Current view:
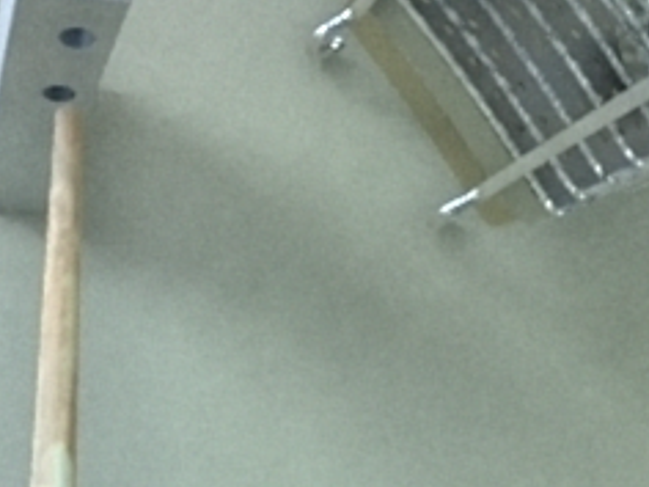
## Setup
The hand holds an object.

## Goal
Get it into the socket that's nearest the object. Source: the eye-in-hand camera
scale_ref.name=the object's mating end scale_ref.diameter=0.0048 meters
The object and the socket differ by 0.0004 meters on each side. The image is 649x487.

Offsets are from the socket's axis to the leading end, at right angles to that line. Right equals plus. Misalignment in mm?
2 mm

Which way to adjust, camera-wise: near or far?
Far.

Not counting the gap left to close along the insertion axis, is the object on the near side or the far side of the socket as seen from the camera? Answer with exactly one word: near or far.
near

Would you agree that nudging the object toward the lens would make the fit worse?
Yes

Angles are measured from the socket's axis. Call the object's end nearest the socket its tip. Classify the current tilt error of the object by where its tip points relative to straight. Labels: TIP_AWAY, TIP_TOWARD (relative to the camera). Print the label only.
TIP_AWAY

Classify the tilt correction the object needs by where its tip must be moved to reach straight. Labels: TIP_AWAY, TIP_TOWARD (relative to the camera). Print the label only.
TIP_TOWARD
